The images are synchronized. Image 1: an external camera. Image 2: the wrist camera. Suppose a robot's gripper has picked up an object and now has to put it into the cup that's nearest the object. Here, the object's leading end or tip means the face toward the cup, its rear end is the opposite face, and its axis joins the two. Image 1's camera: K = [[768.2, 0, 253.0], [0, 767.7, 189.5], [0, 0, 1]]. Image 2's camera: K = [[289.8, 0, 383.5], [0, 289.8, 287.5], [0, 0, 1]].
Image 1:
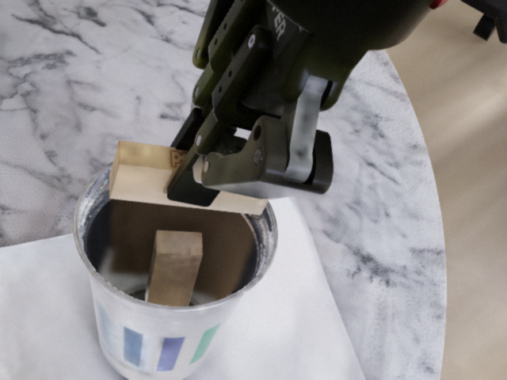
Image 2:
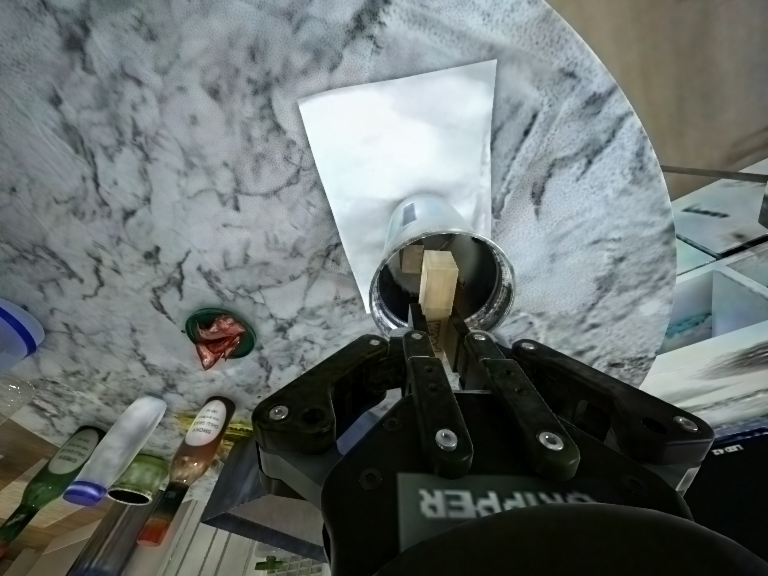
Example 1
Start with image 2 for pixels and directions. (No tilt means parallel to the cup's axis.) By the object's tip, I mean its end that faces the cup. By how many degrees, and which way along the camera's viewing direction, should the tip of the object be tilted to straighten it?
6.9° toward the camera
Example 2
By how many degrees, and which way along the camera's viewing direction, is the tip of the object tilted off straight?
6.9° away from the camera
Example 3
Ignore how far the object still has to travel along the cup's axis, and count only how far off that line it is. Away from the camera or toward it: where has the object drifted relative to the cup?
Toward it
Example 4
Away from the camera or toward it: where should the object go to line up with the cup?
Away from it
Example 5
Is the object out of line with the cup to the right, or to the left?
left
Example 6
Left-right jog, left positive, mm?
-7.9 mm
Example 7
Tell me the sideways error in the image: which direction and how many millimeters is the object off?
Left, 7.9 mm
